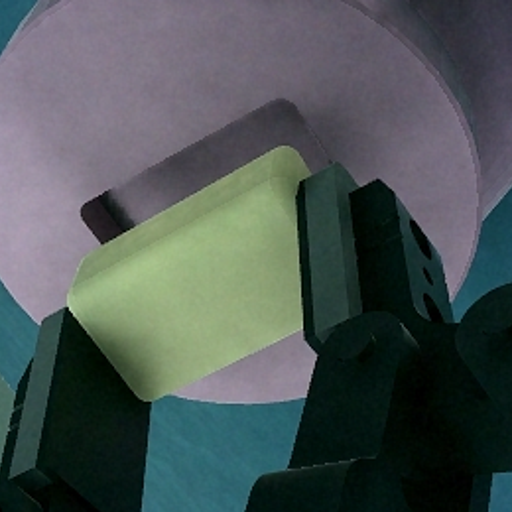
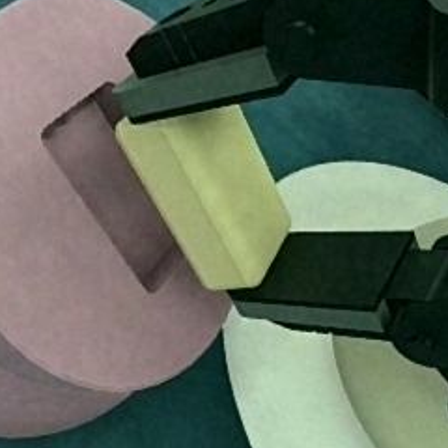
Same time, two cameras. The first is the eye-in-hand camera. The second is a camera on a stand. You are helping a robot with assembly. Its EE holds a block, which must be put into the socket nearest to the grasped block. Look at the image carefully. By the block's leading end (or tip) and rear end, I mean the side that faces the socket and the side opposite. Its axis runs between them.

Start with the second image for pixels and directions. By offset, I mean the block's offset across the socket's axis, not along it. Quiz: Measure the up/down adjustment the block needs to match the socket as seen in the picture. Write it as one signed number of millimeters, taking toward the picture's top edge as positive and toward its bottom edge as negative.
+2 mm
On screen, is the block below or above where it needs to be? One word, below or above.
below
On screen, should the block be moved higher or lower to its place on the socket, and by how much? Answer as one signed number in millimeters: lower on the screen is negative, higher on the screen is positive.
+2 mm
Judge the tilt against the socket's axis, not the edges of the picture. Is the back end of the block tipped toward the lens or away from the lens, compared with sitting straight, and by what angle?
Away from the lens, 4°
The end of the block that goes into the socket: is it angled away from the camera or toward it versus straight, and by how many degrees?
Toward the camera, 4°
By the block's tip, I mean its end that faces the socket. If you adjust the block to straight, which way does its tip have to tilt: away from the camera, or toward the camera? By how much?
Away from the camera, 4 degrees
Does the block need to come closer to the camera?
Yes.
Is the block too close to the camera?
No.
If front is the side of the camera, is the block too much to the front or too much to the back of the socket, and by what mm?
Too much to the back, 1 mm.
